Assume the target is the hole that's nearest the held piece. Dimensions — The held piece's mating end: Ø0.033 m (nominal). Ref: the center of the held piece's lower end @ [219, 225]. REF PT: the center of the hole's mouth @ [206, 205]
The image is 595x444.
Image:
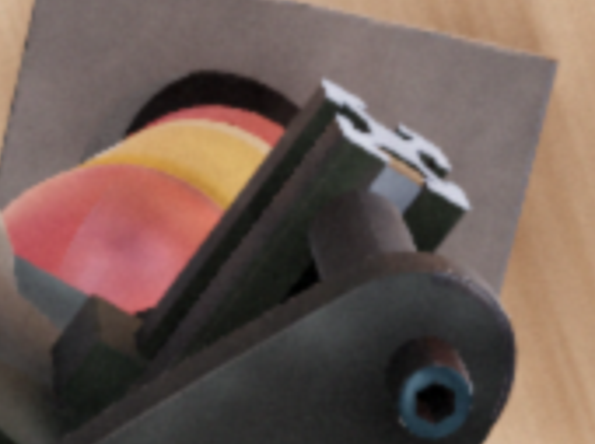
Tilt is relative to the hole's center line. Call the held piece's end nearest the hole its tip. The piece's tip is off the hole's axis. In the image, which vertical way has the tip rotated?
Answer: Up

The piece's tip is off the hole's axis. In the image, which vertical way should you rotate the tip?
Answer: Down

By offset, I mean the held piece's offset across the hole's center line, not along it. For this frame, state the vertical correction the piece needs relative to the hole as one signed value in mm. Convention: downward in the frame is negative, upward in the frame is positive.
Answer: +2.4 mm

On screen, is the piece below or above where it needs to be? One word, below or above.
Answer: below
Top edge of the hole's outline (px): [206, 70]
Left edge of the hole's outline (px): [73, 202]
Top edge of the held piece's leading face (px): [217, 105]
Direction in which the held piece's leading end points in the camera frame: [0.31, -0.15, 0.94]
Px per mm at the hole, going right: 7.3

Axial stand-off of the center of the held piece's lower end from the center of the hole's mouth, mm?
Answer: Unclear from nearly end-on: about 0 to 10 mm. A look from the side would help.
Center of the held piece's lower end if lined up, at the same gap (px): [202, 207]
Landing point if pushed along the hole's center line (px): [222, 223]
